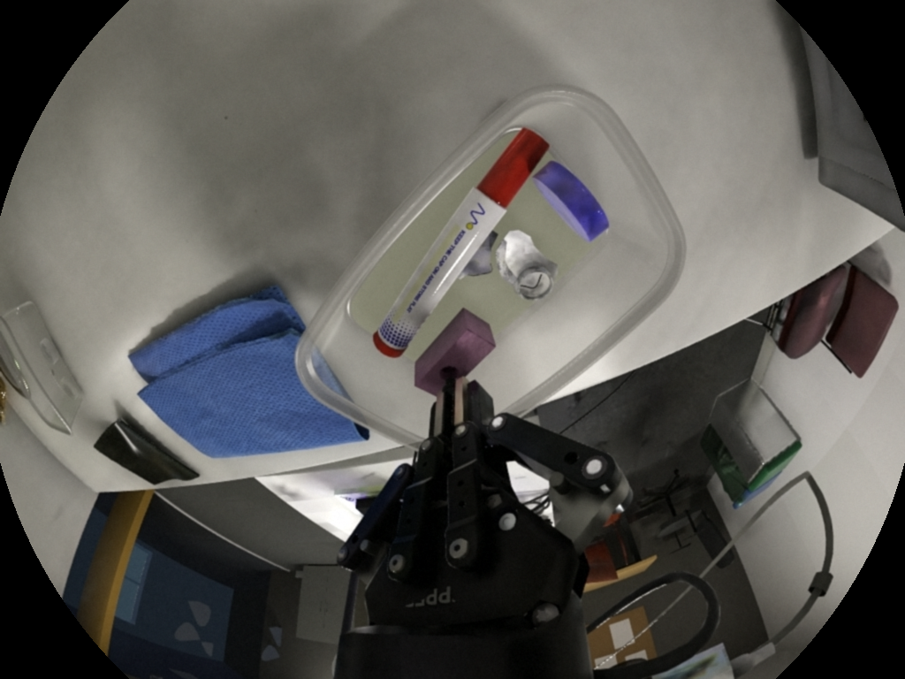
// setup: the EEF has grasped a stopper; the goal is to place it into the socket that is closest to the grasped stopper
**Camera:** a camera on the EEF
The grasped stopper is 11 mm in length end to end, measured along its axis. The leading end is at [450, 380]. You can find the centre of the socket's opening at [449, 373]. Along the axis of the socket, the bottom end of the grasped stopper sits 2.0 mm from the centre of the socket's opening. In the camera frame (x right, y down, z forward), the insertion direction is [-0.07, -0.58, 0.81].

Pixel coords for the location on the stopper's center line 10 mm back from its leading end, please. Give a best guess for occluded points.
[451, 392]
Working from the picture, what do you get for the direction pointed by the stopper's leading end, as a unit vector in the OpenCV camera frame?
[-0.09, -0.54, 0.84]
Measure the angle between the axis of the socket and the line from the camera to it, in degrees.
42 degrees
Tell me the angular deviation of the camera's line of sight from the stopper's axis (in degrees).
40 degrees
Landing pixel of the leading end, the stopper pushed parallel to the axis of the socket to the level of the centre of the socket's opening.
[450, 378]
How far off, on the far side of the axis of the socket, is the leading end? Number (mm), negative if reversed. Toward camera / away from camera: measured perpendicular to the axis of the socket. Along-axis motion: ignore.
3.5
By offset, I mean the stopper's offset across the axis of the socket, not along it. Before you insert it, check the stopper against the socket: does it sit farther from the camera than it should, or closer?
Farther
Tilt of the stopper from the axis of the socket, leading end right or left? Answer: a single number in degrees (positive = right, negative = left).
-1
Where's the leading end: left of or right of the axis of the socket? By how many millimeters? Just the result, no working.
Right, 0.3 mm
